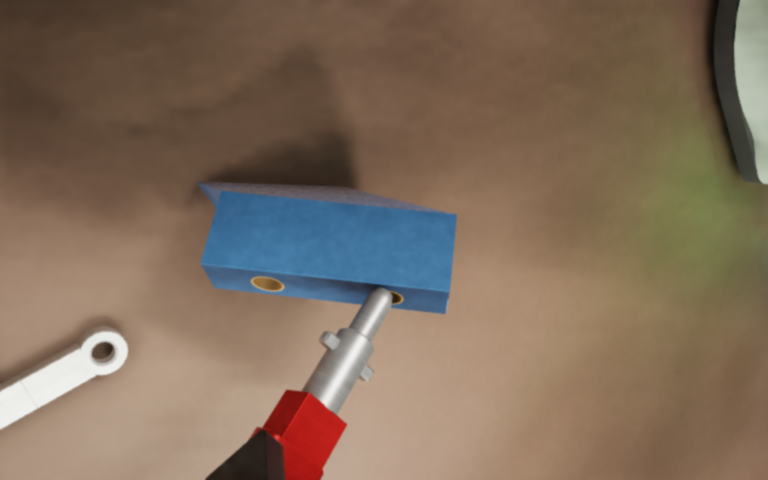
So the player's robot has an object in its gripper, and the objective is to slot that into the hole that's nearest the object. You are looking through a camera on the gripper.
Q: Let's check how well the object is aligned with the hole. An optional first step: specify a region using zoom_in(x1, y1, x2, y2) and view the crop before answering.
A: zoom_in(320, 240, 450, 370)
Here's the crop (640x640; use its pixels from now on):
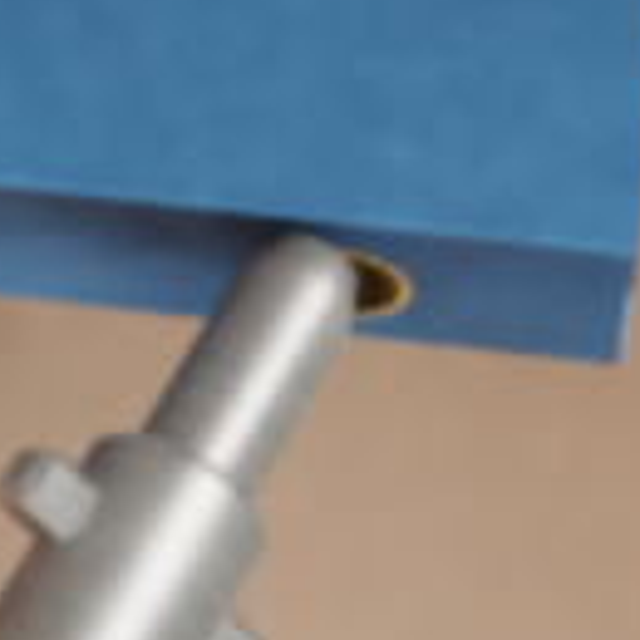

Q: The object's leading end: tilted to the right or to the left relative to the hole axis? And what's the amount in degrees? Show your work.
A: Leading end at [319, 258]
20 mm back along its center line: [164, 519]
If it were straight, that would be at [276, 562]
The difference has a component of 116.9 px to the left
At about 16.76 px/mm, that's 116.9 / 16.76 = 7.0 mm
Its tail end leans asin(7.0 / 20) = 20° that way, so its leading end points to the right
Answer: 20° right

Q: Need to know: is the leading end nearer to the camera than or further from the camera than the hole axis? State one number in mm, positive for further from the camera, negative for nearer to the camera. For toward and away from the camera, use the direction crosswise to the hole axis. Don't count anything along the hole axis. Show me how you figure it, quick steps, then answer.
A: Leading end at [319, 258], hole at [328, 282]
Gap along the axis ≈ 1.1 mm
Pushed straight in, it lands at [321, 242]
Its miss has a component of 38.6 px nearer to the camera
Scale that way ≈ 6.41 px/mm
Offset = 38.6 / 6.41 = 6.0 mm
Answer: -6.0

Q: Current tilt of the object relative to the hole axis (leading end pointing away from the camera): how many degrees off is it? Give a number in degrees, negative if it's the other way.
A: 3

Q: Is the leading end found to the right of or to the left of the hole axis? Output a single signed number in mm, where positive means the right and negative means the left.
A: -0.7

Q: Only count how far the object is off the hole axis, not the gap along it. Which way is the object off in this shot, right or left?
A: It's off to the left.
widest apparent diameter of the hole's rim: 146 px
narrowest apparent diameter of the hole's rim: 59 px
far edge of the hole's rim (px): [323, 311]
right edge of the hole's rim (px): [401, 293]
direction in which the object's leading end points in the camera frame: [0.46, -0.74, 0.49]
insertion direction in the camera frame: [0.13, -0.87, 0.48]
